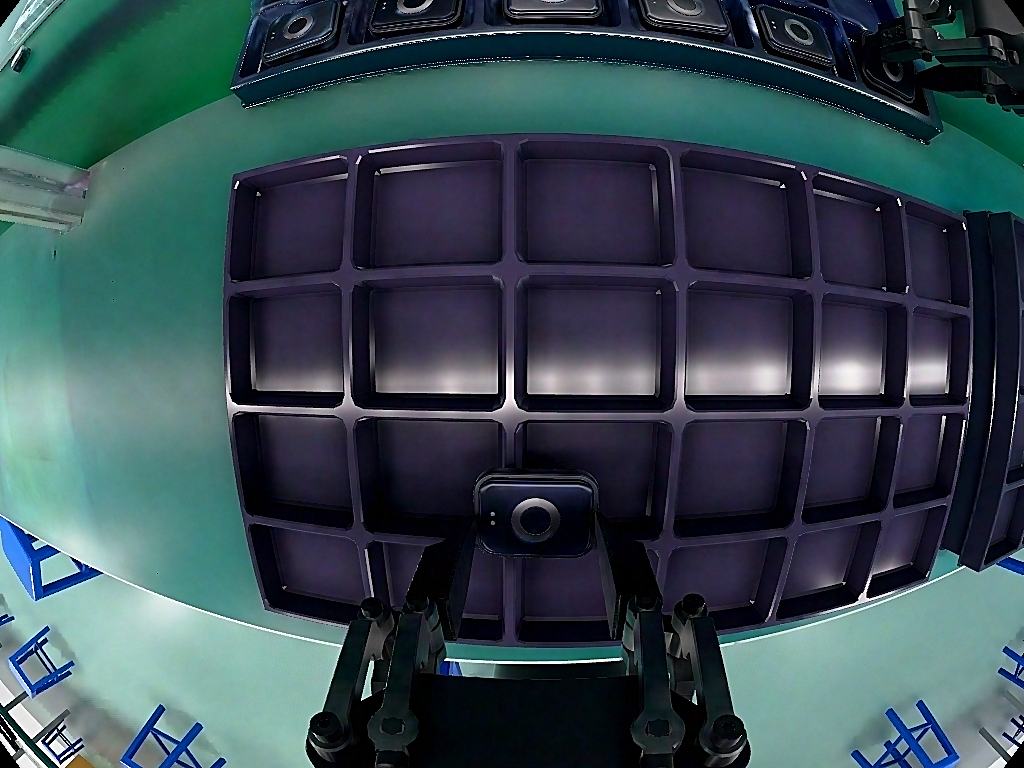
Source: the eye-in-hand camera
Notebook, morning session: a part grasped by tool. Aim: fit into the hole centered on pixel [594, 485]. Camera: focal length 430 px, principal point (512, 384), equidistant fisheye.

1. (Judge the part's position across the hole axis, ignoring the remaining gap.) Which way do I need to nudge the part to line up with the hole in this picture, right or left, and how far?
Right, 26.2 mm
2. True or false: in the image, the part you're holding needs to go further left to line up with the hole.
False
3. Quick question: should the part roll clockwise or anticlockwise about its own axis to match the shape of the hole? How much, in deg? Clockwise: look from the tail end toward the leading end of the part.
0°
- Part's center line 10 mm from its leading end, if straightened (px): (535, 520)
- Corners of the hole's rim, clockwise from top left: (514, 420), (674, 420), (662, 540), (514, 542)
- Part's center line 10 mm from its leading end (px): (535, 520)
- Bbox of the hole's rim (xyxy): [514, 420, 674, 542]
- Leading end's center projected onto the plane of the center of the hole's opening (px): (536, 507)
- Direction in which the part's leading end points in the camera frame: [0.07, -0.11, 0.99]
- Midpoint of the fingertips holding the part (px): (535, 518)
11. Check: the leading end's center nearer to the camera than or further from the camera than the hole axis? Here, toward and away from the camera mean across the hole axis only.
Further
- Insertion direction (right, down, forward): [0.06, -0.11, 0.99]
